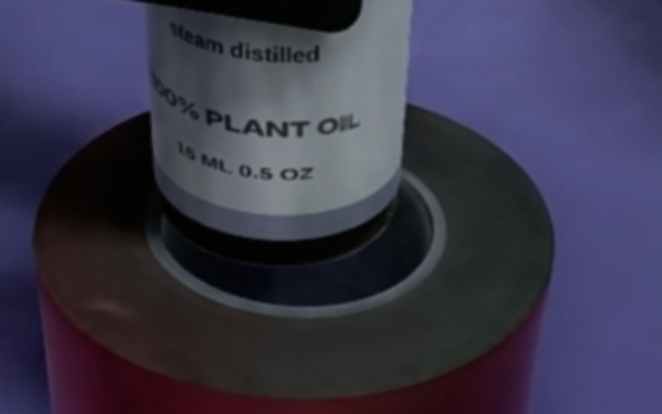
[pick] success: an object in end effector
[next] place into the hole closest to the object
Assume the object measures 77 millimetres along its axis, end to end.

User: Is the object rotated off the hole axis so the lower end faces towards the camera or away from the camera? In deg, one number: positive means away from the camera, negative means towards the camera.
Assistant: -1

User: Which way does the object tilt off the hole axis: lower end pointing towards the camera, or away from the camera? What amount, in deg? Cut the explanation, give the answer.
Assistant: 1° towards

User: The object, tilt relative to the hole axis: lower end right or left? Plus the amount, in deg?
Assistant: 0°

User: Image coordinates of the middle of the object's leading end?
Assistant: (278, 202)

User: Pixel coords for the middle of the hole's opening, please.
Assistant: (296, 221)

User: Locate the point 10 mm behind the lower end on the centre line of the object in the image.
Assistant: (279, 114)

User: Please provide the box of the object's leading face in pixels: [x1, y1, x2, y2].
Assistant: [158, 138, 396, 273]

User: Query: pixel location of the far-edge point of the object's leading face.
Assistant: (279, 137)

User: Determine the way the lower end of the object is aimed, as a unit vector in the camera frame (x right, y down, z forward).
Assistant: [-0.11, 0.73, 0.67]

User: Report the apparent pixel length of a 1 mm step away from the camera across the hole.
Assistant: 6.0

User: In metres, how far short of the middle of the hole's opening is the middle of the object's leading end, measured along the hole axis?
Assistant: 0.0024 m

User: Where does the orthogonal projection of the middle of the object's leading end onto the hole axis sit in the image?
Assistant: (296, 202)

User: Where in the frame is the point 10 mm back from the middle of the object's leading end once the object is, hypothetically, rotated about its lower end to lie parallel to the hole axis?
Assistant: (278, 115)
